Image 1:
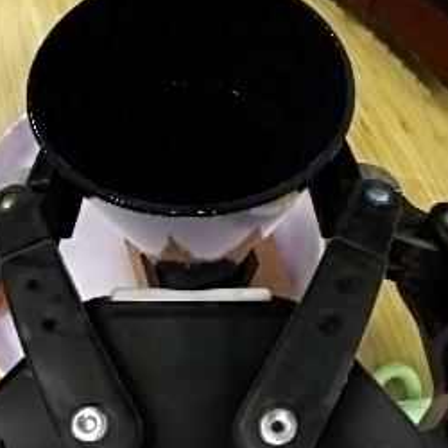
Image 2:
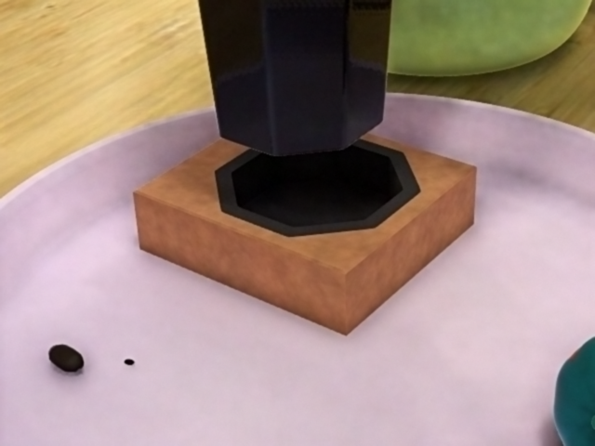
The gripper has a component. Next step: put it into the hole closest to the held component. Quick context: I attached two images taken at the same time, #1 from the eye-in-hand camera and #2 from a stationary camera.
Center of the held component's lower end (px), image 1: (197,235)
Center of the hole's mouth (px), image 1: (199,260)
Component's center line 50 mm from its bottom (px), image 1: (195,197)
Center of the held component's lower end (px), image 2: (297,115)
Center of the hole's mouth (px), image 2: (315,180)
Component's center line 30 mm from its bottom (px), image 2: (293,26)
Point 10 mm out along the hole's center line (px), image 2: (315,154)
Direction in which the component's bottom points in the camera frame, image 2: [0.04, 0.84, 0.54]
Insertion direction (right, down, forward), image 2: [0.03, 0.85, 0.53]
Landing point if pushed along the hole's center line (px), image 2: (300,188)
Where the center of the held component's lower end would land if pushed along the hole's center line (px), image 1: (198,248)
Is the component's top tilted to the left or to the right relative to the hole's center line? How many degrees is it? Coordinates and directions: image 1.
0°
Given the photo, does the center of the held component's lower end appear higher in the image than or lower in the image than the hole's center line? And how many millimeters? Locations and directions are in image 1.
Higher, 6.7 mm
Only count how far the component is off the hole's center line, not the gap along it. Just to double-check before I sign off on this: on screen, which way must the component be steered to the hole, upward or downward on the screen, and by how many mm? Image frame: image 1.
Downward, 6.7 mm
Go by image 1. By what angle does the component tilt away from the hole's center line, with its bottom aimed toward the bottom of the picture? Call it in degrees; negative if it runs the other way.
0
